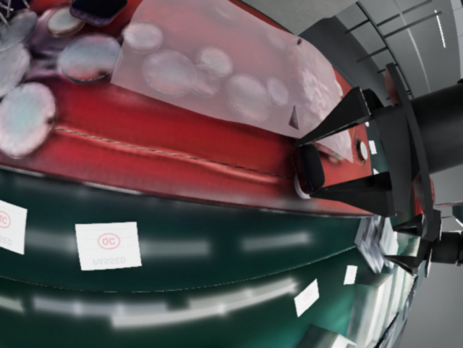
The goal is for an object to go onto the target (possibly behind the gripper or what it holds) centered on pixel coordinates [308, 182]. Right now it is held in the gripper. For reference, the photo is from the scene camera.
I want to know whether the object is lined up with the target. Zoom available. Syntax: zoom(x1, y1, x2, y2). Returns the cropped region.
zoom(250, 120, 350, 220)
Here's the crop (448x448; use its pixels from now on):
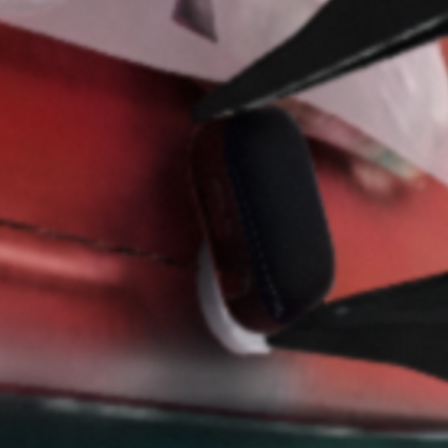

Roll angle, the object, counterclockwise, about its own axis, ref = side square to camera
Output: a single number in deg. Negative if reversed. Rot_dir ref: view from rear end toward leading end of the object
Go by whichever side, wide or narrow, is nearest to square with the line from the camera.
+5

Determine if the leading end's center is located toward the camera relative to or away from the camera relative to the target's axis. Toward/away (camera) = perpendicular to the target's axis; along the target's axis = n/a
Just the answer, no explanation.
Toward

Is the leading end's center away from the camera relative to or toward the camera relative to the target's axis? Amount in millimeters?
Toward, 7.9 mm

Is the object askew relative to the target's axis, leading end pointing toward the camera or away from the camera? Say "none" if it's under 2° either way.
Toward

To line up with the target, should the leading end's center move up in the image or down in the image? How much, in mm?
Down, 13.2 mm

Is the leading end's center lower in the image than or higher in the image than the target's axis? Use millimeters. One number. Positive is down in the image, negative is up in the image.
-13.2
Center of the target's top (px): (259, 281)
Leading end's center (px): (241, 220)
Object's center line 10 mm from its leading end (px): (283, 211)
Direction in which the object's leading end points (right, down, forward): [-0.63, 0.18, 0.76]
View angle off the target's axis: 54°
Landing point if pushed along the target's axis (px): (227, 224)
